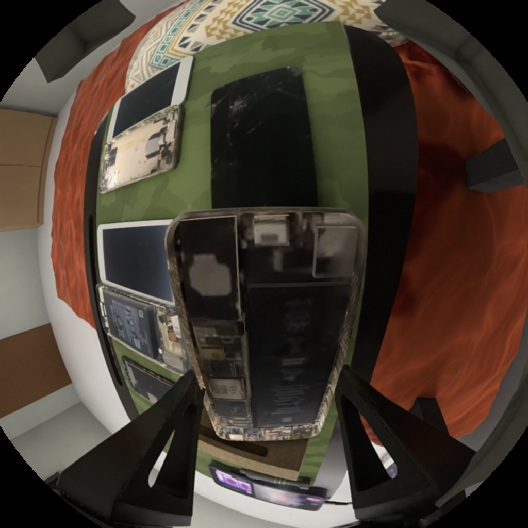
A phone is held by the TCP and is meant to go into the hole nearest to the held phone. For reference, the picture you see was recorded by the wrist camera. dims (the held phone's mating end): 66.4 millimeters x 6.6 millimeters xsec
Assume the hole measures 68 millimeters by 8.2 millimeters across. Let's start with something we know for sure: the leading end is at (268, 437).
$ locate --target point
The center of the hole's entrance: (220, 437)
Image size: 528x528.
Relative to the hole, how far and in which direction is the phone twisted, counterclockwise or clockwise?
It's twisted 21° counterclockwise.
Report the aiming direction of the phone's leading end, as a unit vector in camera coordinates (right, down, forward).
[0.02, 0.95, 0.32]
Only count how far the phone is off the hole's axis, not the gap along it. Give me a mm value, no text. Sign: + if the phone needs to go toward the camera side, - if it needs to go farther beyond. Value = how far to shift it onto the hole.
-5.6
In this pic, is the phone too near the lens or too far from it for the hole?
Too near
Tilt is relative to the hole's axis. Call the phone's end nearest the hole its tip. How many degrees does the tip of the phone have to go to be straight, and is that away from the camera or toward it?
11°, toward the camera
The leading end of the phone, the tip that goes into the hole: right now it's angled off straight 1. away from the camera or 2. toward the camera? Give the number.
1
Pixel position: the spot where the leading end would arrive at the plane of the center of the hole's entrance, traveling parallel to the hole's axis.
(268, 439)
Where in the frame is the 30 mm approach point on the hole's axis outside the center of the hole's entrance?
(213, 409)
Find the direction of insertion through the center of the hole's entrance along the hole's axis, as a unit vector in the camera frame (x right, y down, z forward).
[0.02, 0.99, 0.14]
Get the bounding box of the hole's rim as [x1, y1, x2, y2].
[178, 417, 270, 457]
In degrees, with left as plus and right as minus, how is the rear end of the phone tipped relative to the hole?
+2°
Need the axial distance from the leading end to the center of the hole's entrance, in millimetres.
2.2
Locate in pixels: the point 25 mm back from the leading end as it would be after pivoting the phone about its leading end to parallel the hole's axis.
(268, 414)
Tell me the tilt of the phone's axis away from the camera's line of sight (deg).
25
